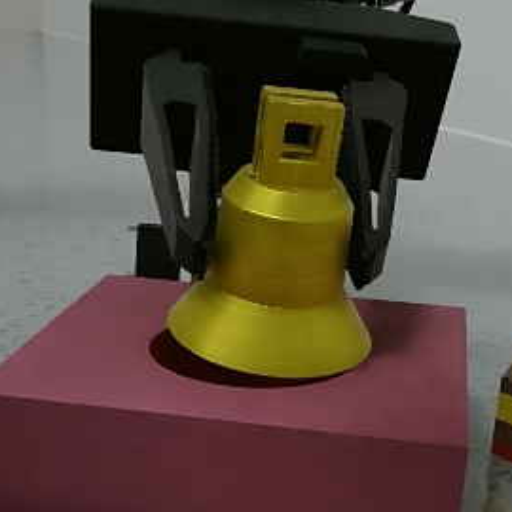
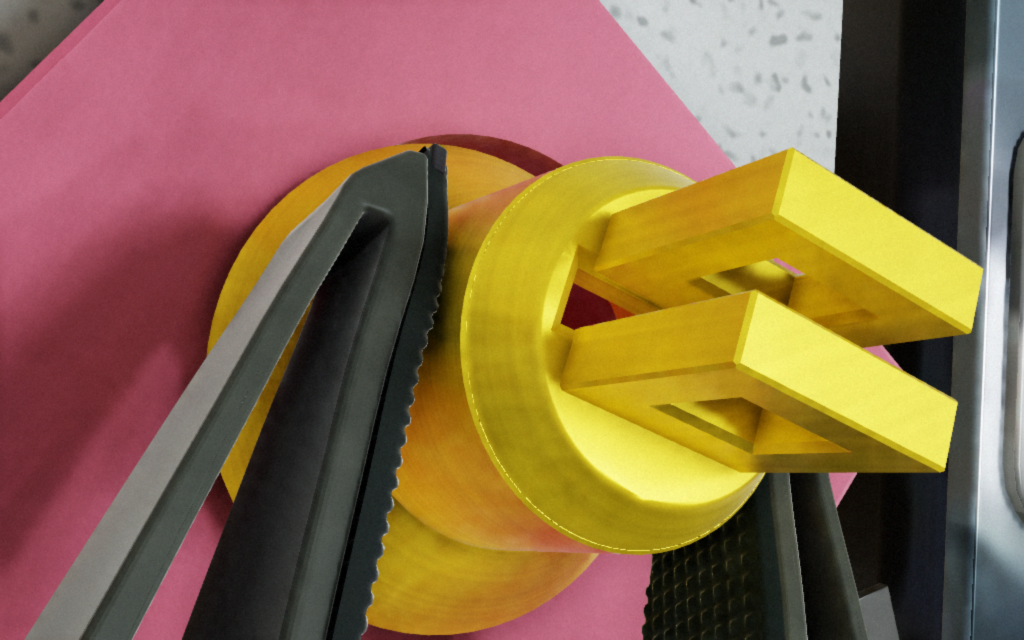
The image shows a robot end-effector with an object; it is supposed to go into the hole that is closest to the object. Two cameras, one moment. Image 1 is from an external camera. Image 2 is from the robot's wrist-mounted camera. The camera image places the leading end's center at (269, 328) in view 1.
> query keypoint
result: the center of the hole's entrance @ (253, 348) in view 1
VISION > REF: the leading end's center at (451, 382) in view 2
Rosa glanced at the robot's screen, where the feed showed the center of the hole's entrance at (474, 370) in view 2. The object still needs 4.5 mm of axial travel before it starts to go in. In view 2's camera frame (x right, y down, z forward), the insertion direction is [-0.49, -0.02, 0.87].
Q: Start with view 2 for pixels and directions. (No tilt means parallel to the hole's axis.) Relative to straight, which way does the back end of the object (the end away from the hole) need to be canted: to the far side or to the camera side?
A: Far side
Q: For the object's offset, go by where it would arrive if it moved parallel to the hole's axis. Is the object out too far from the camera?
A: No
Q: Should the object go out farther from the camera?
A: Yes
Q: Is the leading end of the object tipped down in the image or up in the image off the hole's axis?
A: Down
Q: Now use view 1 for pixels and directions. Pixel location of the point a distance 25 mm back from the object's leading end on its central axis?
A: (282, 239)
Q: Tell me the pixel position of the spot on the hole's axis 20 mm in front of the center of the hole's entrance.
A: (257, 274)
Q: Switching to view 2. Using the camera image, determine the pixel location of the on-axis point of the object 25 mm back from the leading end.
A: (570, 362)
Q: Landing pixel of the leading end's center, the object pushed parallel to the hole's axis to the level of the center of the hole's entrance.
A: (433, 380)
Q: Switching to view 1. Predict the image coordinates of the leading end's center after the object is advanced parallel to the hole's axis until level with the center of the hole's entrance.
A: (269, 345)
